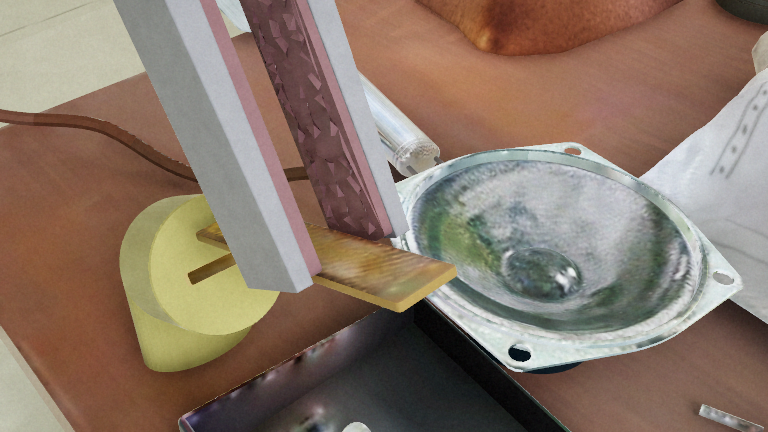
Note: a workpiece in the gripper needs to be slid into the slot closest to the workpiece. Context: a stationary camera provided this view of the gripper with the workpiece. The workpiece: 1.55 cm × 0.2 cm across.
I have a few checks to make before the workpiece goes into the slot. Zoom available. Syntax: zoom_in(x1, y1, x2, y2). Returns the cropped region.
zoom_in(170, 140, 390, 360)
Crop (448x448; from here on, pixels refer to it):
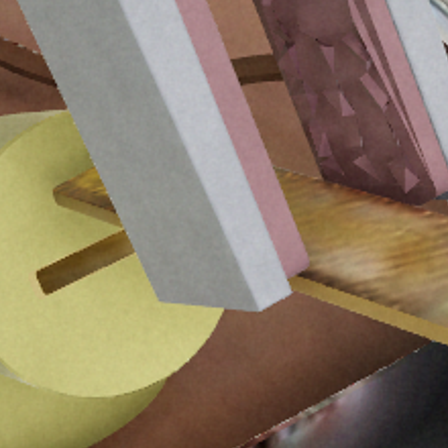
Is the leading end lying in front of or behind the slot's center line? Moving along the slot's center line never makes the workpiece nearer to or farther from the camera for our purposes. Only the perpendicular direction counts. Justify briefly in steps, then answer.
Leading end at (105, 166), slot at (103, 253)
Gap along the axis ≈ 3.5 mm
Pushed straight in, it lands at (95, 166)
Its miss has a component of 15.3 px toward the viewer
Scale that way ≈ 8.33 px/mm
Offset = 15.3 / 8.33 = 1.8 mm
=> In front
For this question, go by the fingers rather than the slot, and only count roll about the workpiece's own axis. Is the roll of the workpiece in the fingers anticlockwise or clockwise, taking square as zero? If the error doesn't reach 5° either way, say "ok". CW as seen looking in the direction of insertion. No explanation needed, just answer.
ok
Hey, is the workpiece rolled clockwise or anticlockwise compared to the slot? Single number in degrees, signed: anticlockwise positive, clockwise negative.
+1
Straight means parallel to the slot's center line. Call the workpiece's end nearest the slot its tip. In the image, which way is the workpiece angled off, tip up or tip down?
Tip up
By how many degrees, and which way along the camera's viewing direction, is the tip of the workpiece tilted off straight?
9° toward the camera
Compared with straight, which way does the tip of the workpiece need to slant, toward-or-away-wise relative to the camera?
Away from the camera
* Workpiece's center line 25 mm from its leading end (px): (221, 202)
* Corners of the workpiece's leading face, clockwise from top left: (45, 186), (158, 131), (164, 146), (50, 202)
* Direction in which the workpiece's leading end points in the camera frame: [-0.62, -0.14, 0.77]
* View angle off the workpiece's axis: 29°
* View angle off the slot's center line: 20°
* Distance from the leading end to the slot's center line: 10.1 mm
